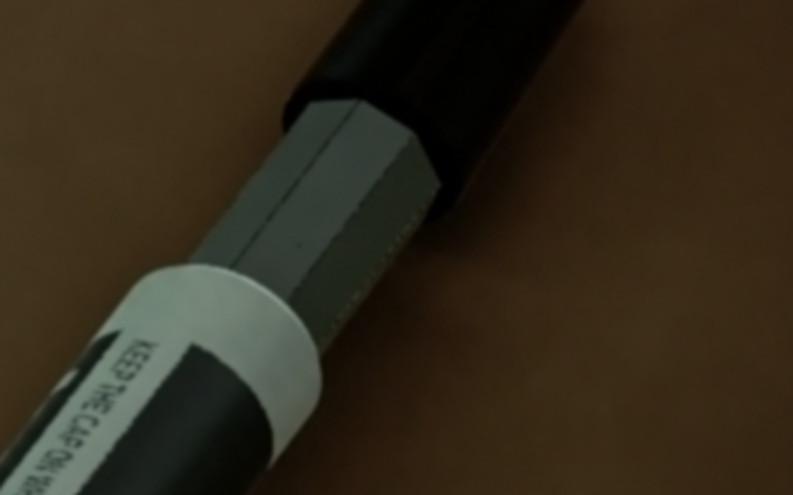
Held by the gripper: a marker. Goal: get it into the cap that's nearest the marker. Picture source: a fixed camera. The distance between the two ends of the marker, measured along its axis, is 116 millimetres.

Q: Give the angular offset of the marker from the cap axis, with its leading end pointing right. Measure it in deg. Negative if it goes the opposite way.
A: 2

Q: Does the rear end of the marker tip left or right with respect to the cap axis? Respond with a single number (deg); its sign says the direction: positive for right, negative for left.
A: -2

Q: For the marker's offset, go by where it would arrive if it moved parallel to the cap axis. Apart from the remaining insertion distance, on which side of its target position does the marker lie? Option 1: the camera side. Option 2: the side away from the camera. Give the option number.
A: 1

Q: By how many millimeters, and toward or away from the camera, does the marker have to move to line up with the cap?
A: 4.5 mm away from the camera.

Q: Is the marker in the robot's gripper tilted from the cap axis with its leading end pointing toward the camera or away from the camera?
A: away

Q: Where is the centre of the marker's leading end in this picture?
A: [367, 161]

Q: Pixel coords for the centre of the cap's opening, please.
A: [371, 152]

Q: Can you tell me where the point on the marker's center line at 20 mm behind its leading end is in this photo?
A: [251, 311]

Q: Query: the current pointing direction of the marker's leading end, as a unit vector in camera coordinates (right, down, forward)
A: [0.50, -0.63, 0.59]

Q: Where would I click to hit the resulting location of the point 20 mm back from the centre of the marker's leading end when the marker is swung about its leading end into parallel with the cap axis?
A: [252, 327]

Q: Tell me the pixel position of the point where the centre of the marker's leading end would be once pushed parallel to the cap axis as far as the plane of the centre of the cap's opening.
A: [391, 127]
